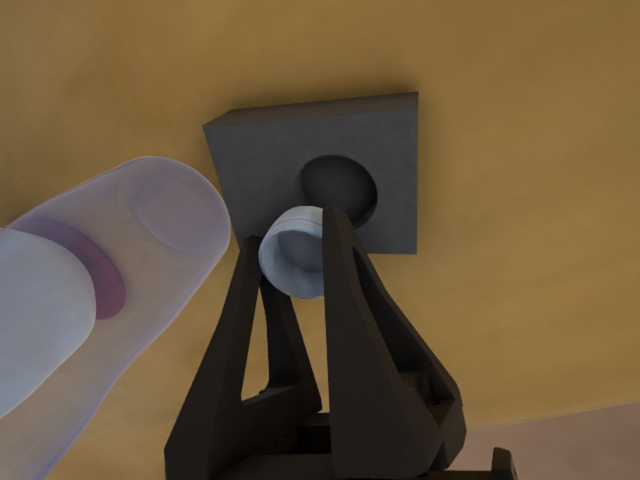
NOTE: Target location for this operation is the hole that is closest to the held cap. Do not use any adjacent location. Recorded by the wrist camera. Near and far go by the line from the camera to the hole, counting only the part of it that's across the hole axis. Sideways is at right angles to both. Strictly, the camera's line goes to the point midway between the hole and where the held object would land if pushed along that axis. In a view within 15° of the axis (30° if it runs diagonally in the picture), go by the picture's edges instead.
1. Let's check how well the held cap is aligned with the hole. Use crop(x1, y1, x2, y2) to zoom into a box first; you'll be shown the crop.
crop(230, 120, 440, 330)
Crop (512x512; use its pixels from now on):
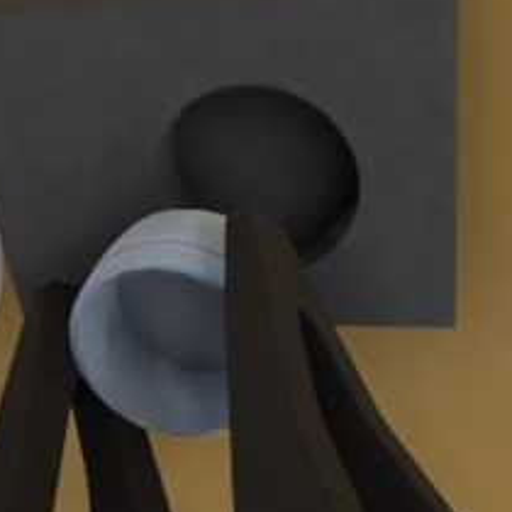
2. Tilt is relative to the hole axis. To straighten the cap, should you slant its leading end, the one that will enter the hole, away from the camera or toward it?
toward
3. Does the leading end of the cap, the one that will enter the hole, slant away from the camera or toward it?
away
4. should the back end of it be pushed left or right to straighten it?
right
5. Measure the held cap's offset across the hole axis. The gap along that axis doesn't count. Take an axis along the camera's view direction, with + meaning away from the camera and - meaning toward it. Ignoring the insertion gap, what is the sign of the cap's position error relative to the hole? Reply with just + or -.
+
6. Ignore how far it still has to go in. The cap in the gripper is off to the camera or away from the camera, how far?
Away from the camera, 18.2 mm.
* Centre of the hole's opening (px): (254, 185)
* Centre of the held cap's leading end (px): (201, 295)
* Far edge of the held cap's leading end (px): (169, 364)
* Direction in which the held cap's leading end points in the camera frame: [0.26, -0.48, 0.84]
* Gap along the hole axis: 8.9 mm
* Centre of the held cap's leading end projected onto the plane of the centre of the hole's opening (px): (213, 267)
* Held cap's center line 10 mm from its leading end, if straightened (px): (185, 328)
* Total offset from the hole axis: 18.2 mm
